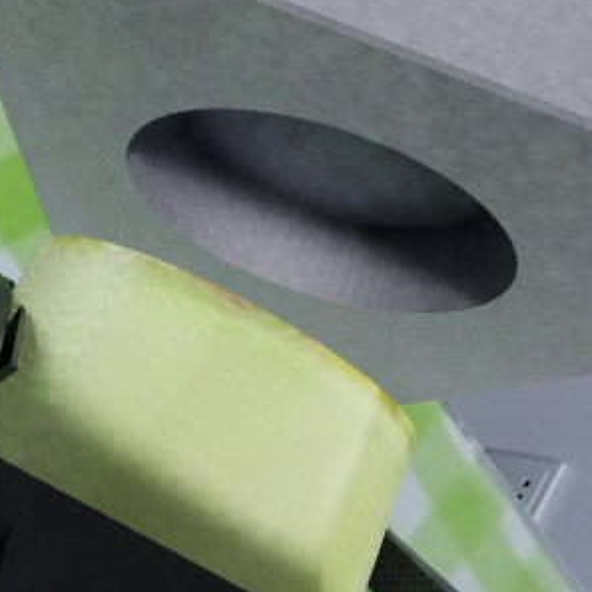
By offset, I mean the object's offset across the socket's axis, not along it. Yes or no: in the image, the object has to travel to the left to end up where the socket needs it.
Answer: No
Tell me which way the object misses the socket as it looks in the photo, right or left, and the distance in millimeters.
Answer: Left, 8.8 millimeters
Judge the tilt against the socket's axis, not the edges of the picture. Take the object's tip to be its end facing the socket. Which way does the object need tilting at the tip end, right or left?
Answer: Left
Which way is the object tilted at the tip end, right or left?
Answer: Right
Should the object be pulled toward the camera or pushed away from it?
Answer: pulled
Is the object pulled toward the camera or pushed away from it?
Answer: pushed
